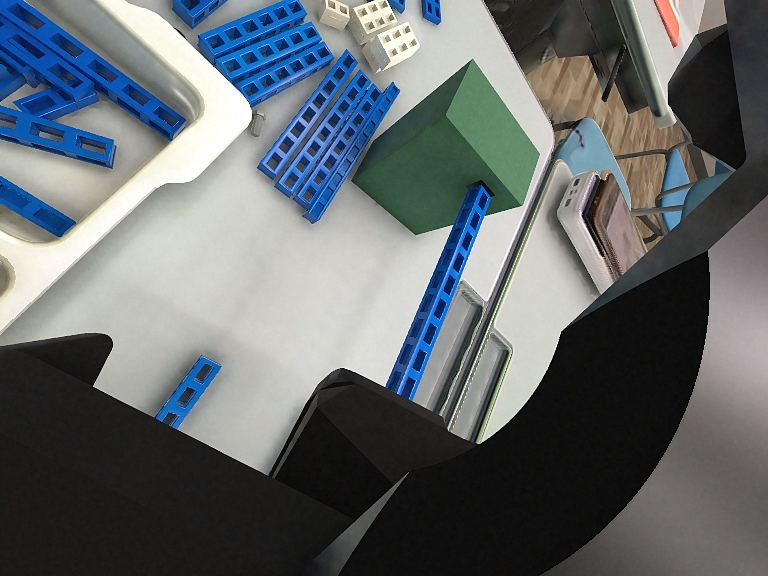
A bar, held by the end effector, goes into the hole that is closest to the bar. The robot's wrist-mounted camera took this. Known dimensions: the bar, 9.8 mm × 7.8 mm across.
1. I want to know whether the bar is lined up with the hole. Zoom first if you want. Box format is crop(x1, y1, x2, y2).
crop(430, 140, 540, 250)
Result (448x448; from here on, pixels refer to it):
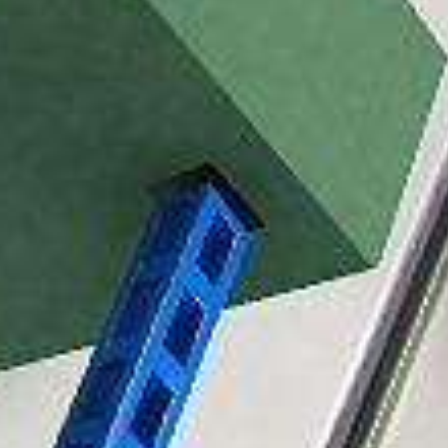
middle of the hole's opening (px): (205, 207)
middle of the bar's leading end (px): (203, 217)
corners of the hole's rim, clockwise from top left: (143, 187), (210, 161), (267, 226), (200, 248)
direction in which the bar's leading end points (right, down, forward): [0.41, -0.86, 0.29]
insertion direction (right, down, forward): [0.40, -0.87, 0.30]
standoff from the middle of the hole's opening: 3.7 mm
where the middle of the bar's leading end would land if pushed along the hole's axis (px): (213, 193)
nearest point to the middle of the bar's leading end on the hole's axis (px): (195, 230)
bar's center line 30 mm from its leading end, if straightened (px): (123, 422)

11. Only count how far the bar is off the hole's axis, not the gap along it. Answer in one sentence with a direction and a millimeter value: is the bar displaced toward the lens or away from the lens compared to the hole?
It is displaced 2.7 mm toward the lens.

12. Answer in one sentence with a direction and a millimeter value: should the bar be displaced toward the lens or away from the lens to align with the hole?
It should be displaced 2.7 mm away from the lens.

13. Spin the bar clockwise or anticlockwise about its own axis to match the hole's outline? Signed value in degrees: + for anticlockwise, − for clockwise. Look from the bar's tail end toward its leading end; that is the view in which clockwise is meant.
6

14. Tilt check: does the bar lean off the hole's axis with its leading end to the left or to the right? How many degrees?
right, 1 deg
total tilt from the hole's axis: 1 deg
